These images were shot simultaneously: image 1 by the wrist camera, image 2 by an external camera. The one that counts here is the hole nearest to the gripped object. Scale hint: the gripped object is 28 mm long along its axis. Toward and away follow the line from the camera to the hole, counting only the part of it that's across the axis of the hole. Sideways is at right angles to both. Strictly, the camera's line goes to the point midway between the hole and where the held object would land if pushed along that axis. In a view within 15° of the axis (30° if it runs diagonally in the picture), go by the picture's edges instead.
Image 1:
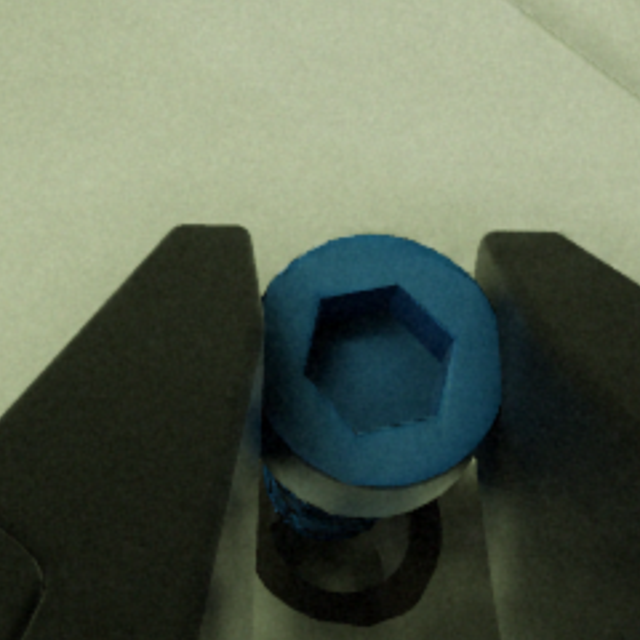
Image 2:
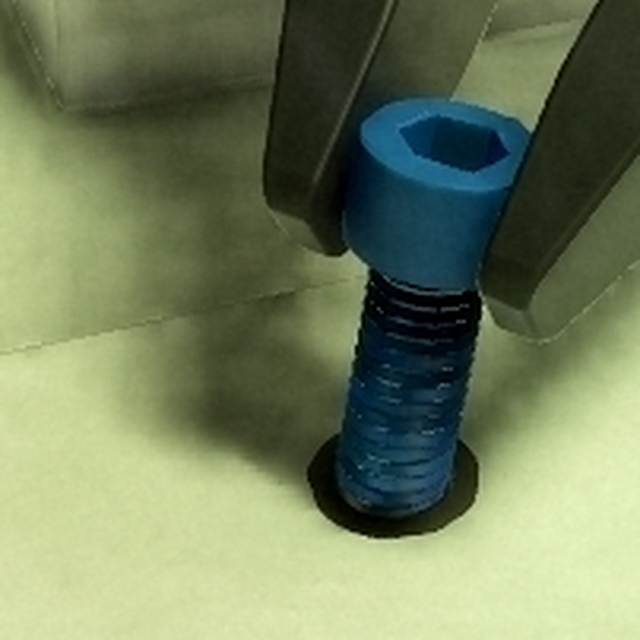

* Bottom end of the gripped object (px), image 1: (328, 472)
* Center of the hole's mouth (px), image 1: (340, 522)
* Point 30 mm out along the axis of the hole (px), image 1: (431, 314)
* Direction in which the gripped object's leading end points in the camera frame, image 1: [0.00, 0.41, 0.91]
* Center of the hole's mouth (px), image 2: (394, 476)
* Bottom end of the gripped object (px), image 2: (390, 480)
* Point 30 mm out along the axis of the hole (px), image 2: (403, 142)
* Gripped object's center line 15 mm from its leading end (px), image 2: (423, 306)
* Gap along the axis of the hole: 2.0 mm
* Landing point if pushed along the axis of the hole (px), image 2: (390, 500)
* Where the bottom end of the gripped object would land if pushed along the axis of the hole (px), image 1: (324, 484)

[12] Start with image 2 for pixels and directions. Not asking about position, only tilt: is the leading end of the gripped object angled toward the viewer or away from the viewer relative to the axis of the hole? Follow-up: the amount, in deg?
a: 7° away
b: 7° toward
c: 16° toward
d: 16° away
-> b

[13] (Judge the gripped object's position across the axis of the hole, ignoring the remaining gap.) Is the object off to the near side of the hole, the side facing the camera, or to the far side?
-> near

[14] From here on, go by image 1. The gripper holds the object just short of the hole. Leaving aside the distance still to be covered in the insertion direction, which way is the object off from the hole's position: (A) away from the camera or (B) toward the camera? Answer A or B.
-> A

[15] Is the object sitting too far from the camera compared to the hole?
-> Yes
